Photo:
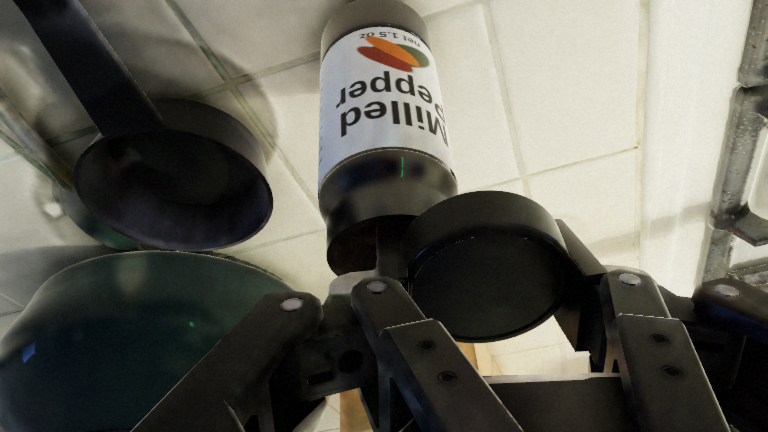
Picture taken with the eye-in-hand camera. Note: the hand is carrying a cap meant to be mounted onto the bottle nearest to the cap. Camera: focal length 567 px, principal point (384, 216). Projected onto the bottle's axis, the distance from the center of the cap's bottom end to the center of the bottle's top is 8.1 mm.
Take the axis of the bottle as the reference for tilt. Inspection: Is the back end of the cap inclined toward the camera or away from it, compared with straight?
The back end is inclined 12° toward the camera.
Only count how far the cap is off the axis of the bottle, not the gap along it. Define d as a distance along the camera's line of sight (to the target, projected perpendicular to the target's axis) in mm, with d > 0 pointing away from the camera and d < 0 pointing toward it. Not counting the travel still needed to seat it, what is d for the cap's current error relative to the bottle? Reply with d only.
-7
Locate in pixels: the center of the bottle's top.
(393, 255)
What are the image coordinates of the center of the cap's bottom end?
(478, 253)
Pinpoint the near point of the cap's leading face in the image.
(474, 190)
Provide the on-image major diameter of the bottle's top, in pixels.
133
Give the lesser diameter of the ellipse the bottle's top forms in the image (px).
75
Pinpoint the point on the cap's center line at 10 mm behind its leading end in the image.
(484, 280)
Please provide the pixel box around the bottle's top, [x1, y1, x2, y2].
[326, 214, 459, 290]
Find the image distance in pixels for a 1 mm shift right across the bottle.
3.4
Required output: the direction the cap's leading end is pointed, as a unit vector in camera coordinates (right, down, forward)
[-0.03, -0.64, 0.77]
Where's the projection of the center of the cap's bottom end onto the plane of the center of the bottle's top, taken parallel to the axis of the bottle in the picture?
(473, 230)
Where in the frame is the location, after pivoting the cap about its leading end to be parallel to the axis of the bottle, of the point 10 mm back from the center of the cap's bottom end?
(484, 285)
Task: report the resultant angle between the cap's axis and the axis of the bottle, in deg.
12
